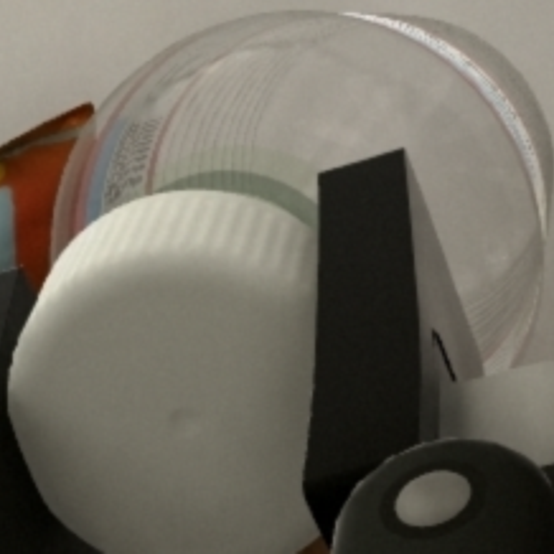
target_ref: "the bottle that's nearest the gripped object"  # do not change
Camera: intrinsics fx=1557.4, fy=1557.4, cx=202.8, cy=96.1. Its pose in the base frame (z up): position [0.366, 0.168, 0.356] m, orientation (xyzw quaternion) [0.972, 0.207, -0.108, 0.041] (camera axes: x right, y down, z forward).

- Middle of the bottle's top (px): (227, 306)
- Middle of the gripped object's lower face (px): (204, 353)
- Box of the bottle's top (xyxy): [96, 171, 362, 441]
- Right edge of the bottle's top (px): (363, 312)
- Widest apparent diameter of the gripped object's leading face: 349 px
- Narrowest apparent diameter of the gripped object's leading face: 312 px
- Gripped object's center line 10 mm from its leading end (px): (187, 415)
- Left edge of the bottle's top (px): (95, 301)
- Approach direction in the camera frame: [0.23, -0.03, 0.97]
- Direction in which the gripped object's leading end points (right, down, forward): [0.13, -0.29, 0.95]
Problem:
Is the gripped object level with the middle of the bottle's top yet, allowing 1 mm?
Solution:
No
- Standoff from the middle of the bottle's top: 38.4 mm
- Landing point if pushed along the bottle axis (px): (289, 281)
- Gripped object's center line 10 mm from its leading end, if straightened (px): (173, 380)
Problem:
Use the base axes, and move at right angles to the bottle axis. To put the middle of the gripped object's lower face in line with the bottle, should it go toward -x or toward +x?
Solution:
-x
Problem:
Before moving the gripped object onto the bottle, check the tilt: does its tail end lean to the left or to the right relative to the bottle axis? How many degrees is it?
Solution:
Right, 5°
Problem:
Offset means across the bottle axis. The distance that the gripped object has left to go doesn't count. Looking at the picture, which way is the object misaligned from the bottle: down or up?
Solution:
Up
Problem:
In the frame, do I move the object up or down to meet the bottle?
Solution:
down
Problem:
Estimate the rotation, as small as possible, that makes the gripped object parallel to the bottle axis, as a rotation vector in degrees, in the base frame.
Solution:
[-11, -11, 0]
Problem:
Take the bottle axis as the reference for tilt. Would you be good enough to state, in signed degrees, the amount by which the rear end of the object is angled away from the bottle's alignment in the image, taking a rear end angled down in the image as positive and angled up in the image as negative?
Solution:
+15°
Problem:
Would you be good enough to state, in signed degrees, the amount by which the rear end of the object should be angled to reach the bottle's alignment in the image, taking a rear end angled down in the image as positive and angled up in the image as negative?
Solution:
-15°
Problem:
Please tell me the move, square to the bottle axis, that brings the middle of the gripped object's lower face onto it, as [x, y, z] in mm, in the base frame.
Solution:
[-4.8, -5.3, 0.0]
